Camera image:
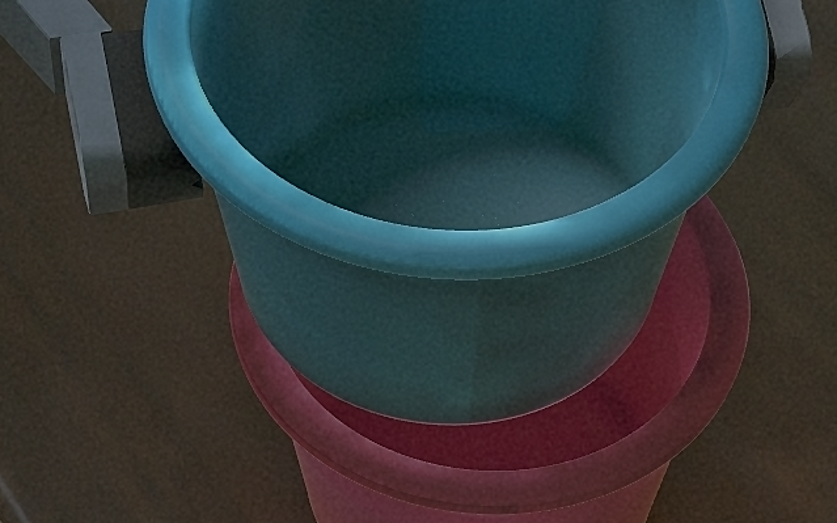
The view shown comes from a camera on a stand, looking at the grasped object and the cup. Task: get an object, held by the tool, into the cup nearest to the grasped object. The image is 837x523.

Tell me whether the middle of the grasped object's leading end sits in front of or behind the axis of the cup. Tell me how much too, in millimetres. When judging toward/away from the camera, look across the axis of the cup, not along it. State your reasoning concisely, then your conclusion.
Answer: Bottom at (448, 257), cup at (490, 285)
Gap along the axis ≈ 2.4 mm
Pushed straight in, it lands at (448, 267)
Its miss has a component of 15.2 px away from the viewer
Scale that way ≈ 5.8 px/mm
Offset = 15.2 / 5.8 = 2.6 mm
So: 2.6 mm behind
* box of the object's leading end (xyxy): [239, 100, 657, 429]
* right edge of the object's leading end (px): (657, 267)
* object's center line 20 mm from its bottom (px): (452, 160)
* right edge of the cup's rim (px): (712, 295)
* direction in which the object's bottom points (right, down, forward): [-0.06, 0.57, 0.82]
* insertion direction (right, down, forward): [-0.05, 0.57, 0.82]
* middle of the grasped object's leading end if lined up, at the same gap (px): (491, 274)
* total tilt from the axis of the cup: 0°
